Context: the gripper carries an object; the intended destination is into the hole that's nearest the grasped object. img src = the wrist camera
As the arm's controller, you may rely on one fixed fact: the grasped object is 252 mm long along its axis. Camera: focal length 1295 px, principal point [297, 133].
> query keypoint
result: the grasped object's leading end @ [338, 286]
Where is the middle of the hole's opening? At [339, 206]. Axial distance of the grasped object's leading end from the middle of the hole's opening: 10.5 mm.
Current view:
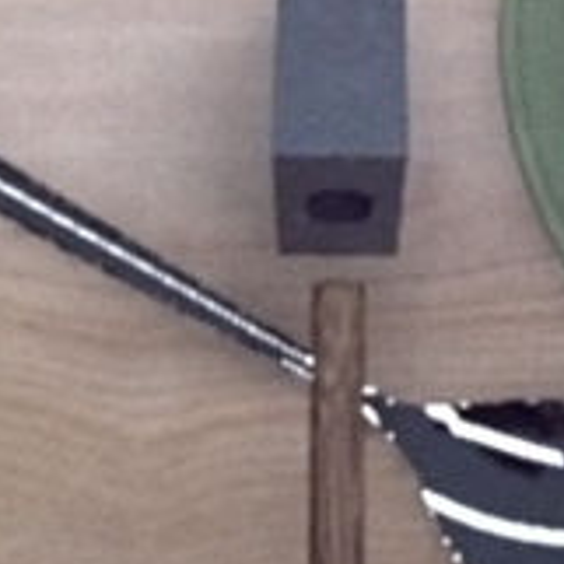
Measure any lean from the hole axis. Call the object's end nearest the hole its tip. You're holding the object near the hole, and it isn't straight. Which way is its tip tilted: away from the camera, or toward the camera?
toward
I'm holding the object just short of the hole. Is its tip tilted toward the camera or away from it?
Toward the camera.
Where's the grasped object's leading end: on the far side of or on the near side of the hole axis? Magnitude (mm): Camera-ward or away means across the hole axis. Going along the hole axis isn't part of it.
3.3 mm to the far side
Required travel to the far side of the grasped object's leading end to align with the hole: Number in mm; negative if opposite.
-3.3
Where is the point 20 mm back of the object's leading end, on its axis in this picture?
[337, 431]
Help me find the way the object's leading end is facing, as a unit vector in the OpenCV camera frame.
[0.02, -0.89, 0.45]
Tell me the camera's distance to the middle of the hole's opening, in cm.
18.0 cm
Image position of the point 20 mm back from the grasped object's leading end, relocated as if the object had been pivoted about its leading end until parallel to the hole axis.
[336, 427]
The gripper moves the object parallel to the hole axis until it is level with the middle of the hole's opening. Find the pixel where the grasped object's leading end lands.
[339, 218]
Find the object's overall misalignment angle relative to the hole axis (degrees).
5.7
